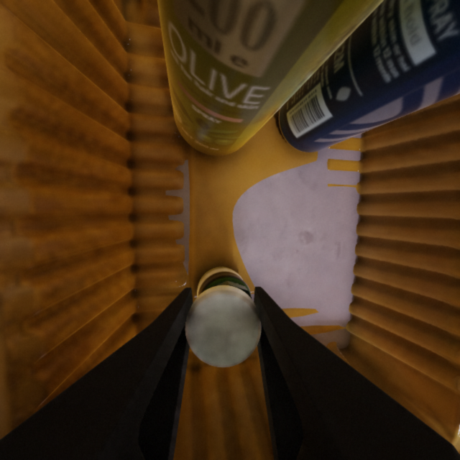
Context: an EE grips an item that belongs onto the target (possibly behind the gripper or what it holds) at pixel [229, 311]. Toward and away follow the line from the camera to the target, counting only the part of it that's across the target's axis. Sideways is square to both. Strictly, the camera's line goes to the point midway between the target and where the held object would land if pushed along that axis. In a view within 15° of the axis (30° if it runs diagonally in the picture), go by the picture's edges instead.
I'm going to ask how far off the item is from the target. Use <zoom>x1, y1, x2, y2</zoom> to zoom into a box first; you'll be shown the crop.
<zoom>130, 250, 270, 390</zoom>
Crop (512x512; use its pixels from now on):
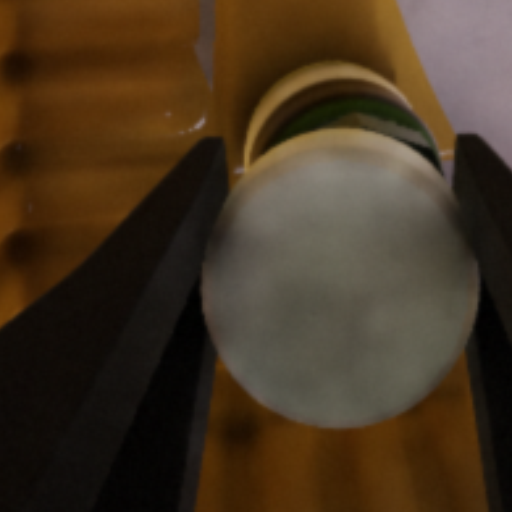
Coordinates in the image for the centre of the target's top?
[364, 223]
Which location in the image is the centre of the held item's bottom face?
[341, 258]
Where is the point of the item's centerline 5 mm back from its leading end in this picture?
[341, 275]
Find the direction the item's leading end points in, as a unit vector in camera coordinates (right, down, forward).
[-0.02, 0.02, 1.00]
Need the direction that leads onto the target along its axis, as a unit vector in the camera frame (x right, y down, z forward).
[-0.21, -0.09, 0.97]
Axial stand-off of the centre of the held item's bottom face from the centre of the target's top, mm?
7.9 mm
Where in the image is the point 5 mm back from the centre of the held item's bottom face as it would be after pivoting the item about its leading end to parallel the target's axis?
[349, 279]
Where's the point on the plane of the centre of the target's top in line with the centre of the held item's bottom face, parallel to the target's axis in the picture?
[331, 228]
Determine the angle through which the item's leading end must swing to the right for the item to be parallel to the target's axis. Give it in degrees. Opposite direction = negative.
-8
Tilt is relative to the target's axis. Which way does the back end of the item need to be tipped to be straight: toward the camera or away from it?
The back end needs to be tipped away from the camera.
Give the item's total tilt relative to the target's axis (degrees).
13
